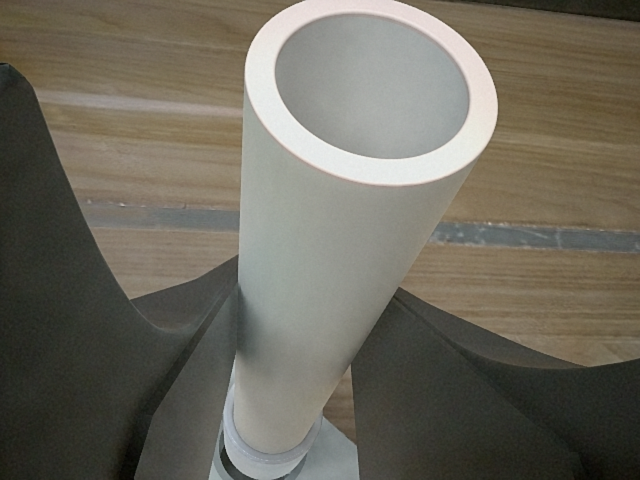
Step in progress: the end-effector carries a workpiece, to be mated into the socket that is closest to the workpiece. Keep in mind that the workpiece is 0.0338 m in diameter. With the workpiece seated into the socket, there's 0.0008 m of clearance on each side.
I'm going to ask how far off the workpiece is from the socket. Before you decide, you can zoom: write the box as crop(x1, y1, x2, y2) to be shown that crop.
crop(170, 260, 390, 480)
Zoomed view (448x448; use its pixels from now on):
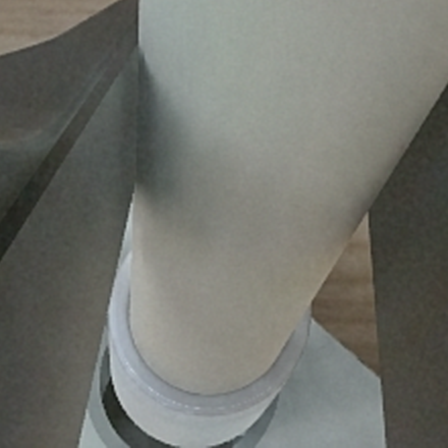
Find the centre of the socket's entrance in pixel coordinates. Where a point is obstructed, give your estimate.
(183, 375)
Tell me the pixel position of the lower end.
(196, 357)
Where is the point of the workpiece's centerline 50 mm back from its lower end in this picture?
(214, 298)
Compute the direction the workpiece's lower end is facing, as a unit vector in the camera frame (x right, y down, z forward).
[-0.14, 0.49, 0.86]
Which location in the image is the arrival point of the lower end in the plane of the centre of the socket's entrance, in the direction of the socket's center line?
(190, 379)
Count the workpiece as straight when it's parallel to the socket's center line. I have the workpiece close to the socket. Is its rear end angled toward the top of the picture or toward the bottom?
Bottom
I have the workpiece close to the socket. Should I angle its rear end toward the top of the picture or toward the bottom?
Top
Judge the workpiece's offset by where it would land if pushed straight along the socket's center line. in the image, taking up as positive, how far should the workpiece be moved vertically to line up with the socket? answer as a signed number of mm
+1 mm
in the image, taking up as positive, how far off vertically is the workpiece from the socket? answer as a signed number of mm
-1 mm
